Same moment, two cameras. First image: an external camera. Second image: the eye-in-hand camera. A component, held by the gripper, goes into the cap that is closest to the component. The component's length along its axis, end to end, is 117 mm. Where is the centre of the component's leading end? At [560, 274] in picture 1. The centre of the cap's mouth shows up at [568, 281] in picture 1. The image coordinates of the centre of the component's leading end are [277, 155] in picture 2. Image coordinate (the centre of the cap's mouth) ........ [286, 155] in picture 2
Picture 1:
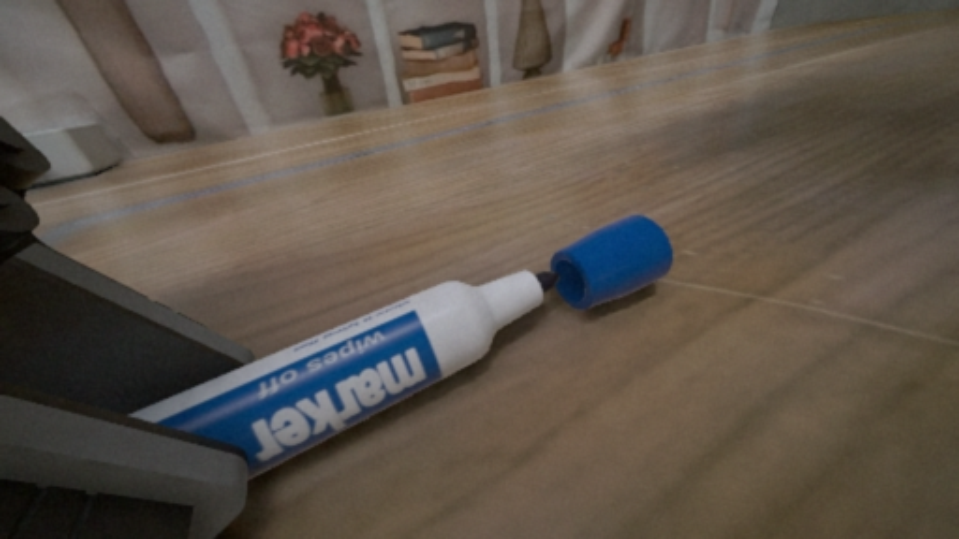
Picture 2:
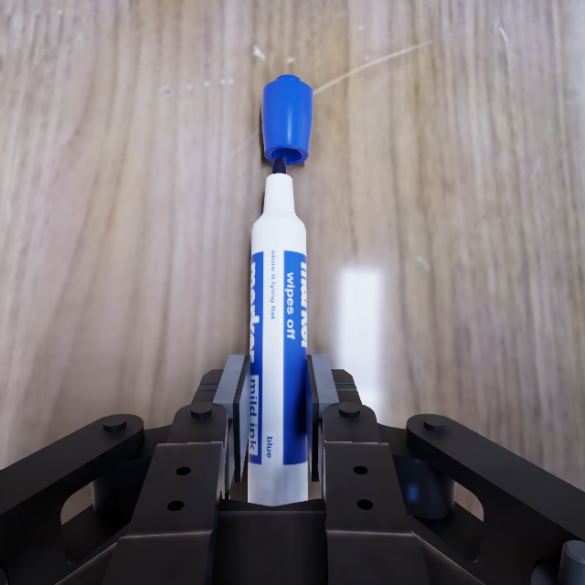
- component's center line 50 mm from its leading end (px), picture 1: [358, 369]
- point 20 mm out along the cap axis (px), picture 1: [495, 313]
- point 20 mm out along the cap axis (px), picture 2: [285, 211]
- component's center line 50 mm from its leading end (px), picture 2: [276, 298]
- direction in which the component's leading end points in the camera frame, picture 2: [0.00, -0.98, 0.18]
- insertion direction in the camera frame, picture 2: [0.02, -0.98, 0.19]
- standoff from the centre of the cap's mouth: 0.0 mm
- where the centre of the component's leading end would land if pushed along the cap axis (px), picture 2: [277, 155]
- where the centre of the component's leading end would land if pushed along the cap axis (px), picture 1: [560, 274]

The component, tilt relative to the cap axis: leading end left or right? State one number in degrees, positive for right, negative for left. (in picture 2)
-1

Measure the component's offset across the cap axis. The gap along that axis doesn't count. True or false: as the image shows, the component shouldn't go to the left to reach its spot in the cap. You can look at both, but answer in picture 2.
True

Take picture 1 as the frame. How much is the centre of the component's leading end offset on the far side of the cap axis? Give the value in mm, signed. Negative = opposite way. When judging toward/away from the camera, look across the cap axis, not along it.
+2.1
